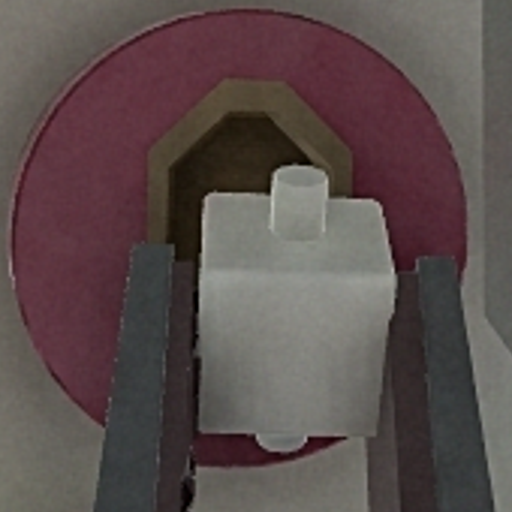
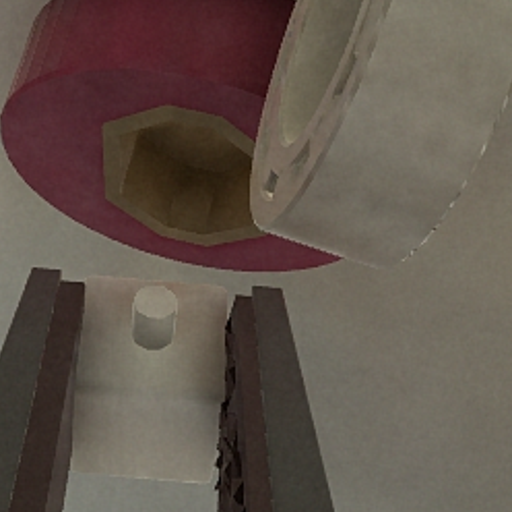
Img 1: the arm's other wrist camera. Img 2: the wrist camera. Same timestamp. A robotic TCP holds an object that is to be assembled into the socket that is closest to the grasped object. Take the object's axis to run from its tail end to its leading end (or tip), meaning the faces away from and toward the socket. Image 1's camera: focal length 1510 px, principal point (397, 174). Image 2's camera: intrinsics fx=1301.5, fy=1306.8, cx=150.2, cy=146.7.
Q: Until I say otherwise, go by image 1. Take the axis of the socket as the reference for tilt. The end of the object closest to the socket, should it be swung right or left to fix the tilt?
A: It should be swung left.
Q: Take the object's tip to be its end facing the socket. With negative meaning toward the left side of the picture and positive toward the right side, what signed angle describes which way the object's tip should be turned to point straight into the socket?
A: -10°
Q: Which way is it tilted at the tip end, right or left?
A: right
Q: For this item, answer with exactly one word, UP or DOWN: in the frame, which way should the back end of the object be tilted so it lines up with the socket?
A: UP
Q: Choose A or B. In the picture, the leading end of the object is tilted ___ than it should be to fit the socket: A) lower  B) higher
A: B
